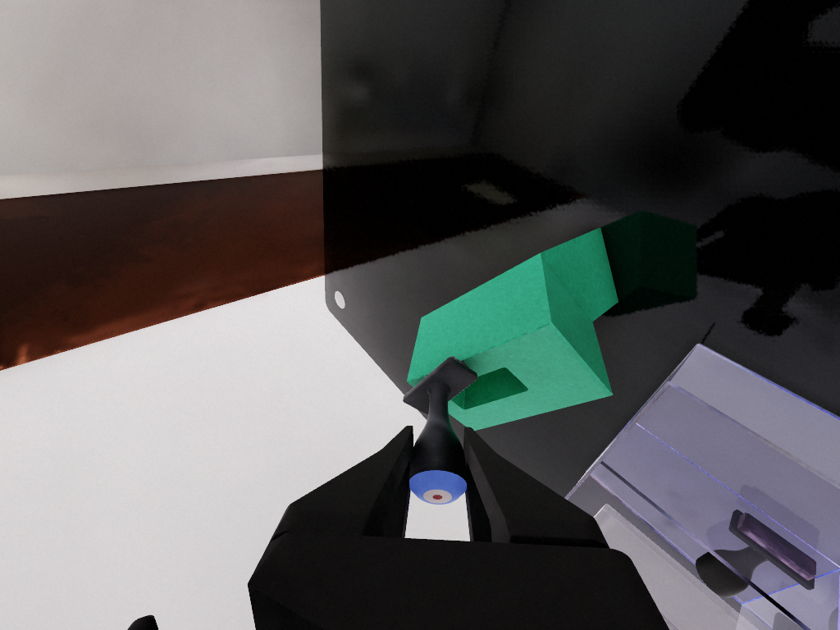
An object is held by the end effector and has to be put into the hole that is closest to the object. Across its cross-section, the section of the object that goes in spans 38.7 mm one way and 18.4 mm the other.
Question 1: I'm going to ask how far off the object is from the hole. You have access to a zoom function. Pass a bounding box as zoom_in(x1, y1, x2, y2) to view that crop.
zoom_in(290, 250, 580, 540)
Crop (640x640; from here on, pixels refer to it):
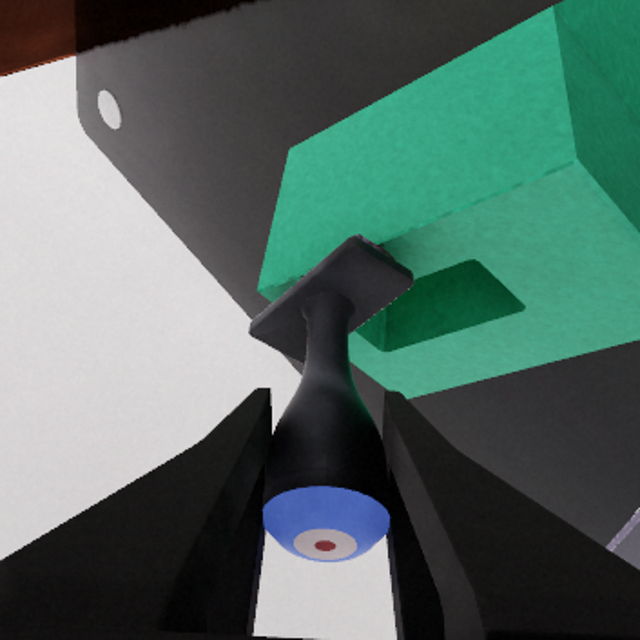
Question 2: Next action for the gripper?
Tilt the object's back end 6 deg to the left and 8 deg further from the camera, pivoting on its leading end. Roll it 11 deg clockwise, as seen from its back end. Shift the object 23.4 mm to the right and 12.4 mm further from the camera. Then guide it straight in.
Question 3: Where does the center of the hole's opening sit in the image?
(425, 310)
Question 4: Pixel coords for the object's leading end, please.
(328, 282)
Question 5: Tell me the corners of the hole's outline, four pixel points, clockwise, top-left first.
(328, 310), (475, 257), (529, 309), (383, 353)
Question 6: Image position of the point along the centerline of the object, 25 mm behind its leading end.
(327, 371)
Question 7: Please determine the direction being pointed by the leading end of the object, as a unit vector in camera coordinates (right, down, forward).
[0.06, -0.59, 0.80]
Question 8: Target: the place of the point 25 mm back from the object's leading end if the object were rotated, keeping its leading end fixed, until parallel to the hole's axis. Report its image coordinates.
(314, 379)
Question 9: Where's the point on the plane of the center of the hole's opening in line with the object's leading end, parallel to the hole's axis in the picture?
(330, 268)
